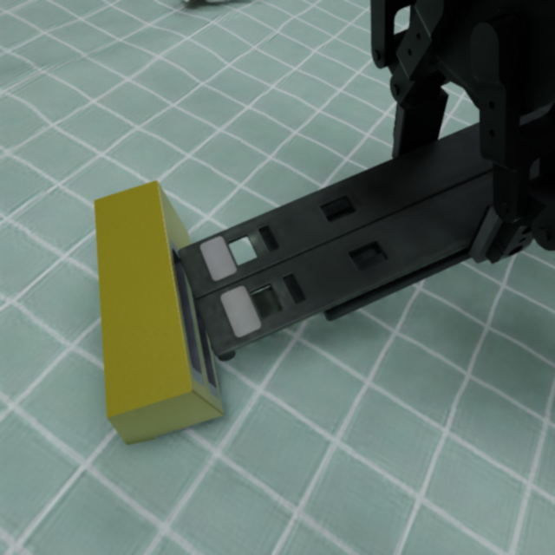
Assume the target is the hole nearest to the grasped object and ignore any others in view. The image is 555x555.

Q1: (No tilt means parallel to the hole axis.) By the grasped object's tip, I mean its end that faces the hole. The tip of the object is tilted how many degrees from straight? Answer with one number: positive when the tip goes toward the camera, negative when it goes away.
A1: +5°

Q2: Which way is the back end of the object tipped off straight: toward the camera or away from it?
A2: The back end is tipped away from the camera.

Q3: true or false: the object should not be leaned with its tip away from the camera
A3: false

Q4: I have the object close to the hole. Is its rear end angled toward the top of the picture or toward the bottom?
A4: Top
